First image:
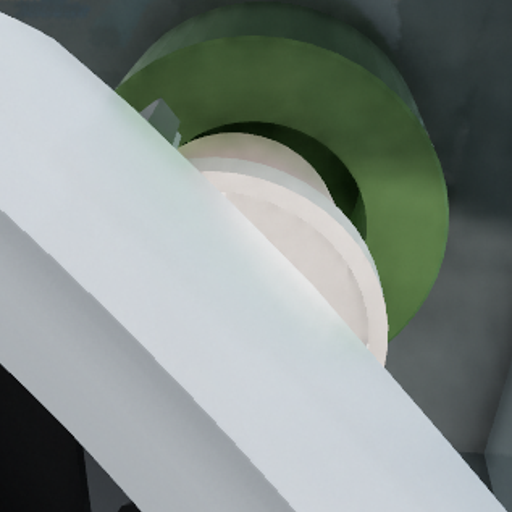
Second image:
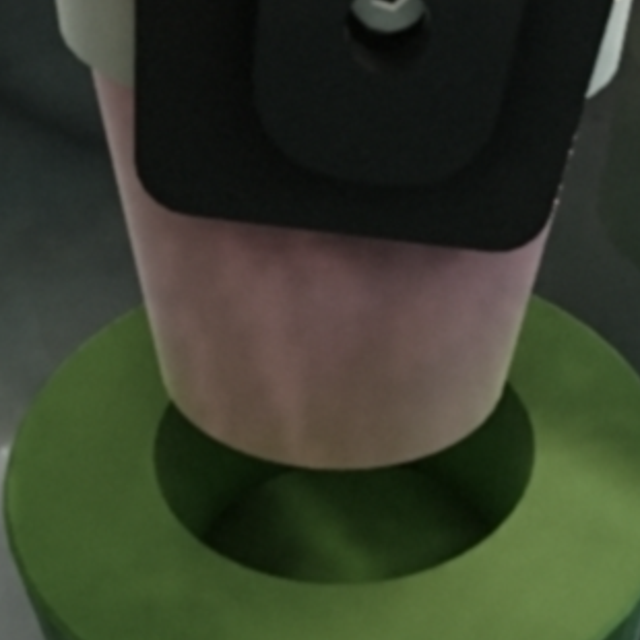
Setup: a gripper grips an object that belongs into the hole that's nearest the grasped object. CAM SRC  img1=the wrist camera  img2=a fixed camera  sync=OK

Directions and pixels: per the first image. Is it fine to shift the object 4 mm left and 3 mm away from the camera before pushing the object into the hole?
No. That move goes the wrong way. Tilt the object's tail end 5 degrees away from the camera, pivoting on its leading end. Shift the object 4 mm right and 3 mm away from the camera. Then push it straight in.
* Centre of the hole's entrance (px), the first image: (254, 228)
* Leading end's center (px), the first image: (235, 233)
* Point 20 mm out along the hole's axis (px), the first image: (248, 269)
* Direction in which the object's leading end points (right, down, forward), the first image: [0.08, -0.34, 0.94]
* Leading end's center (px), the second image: (335, 357)
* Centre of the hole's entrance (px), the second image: (346, 435)
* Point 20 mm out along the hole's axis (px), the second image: (342, 312)
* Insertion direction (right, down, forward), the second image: [-0.02, 0.72, 0.70]
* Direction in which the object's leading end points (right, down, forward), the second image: [-0.08, 0.76, 0.65]
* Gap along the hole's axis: 10 mm
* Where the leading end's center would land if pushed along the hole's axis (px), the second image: (337, 411)
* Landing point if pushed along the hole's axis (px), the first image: (238, 215)
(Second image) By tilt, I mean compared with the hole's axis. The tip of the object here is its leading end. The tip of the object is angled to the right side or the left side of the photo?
It is angled to the left side.
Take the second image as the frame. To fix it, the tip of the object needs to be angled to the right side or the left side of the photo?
It needs to be angled to the right side.
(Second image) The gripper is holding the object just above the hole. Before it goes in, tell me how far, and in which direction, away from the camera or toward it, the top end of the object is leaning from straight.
3 degrees, away from the camera
